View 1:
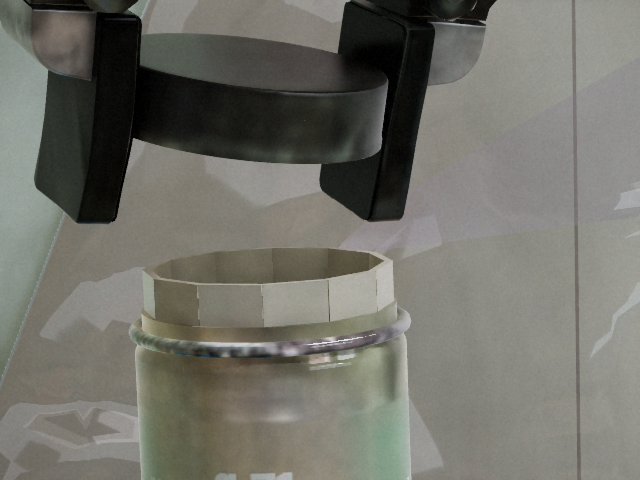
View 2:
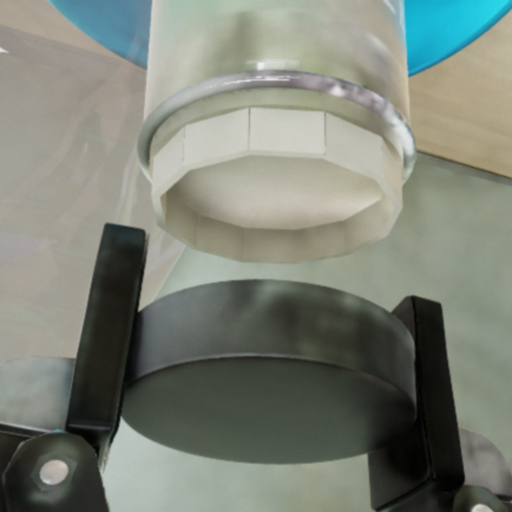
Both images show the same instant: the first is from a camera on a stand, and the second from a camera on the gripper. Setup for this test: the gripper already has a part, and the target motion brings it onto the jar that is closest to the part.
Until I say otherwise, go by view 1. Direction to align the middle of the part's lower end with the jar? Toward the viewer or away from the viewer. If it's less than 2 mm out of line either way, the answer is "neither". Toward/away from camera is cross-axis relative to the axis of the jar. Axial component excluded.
Toward
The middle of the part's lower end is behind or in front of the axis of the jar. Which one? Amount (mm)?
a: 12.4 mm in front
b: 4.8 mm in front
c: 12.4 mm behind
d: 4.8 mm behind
d
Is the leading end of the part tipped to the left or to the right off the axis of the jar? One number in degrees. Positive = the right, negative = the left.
-9
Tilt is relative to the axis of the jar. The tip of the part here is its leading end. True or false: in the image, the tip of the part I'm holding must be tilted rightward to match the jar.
True
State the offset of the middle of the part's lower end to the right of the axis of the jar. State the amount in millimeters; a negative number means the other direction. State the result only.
-3.6
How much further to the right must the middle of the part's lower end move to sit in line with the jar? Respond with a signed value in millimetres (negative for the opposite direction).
3.6
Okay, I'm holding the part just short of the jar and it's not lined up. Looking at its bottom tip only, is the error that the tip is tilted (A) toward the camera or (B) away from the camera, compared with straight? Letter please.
B
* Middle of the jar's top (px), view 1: [267, 265]
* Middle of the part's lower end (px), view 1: [240, 129]
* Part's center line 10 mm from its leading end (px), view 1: [247, 74]
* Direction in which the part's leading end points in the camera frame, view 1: [-0.12, 0.96, 0.25]
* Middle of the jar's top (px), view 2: [276, 216]
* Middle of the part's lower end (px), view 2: [270, 354]
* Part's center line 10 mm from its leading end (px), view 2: [268, 407]
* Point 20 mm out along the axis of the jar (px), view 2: [275, 324]
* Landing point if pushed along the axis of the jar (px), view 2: [271, 231]
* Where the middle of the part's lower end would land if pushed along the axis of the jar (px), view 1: [246, 261]
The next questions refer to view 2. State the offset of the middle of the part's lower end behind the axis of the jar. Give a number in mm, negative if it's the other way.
5.9
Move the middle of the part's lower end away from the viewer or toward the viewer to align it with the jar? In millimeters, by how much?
Toward, 5.9 mm
